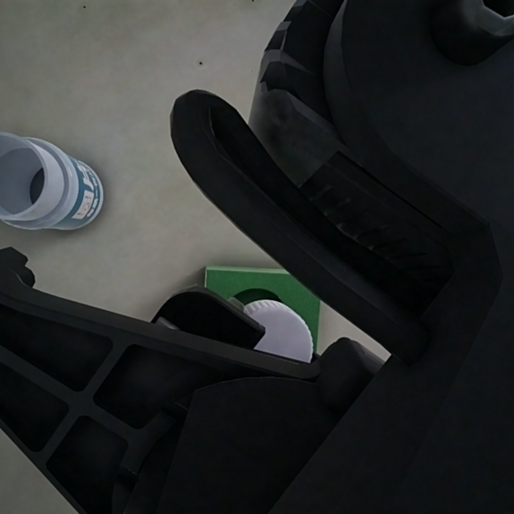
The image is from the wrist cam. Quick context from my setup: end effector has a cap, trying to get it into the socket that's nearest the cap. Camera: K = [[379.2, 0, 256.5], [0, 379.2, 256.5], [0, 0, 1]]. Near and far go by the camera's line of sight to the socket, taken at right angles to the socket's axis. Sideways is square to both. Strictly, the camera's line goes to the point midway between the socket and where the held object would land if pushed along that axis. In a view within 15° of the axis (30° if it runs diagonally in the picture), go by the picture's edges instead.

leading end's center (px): [264, 338]
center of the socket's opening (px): [255, 323]
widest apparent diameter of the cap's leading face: 79 px
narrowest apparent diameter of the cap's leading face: 76 px
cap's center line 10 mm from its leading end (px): [268, 344]
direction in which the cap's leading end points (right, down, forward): [-0.14, -0.03, 0.99]
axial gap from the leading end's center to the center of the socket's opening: 26.7 mm
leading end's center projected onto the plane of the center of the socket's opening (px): [255, 324]
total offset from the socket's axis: 0.4 mm
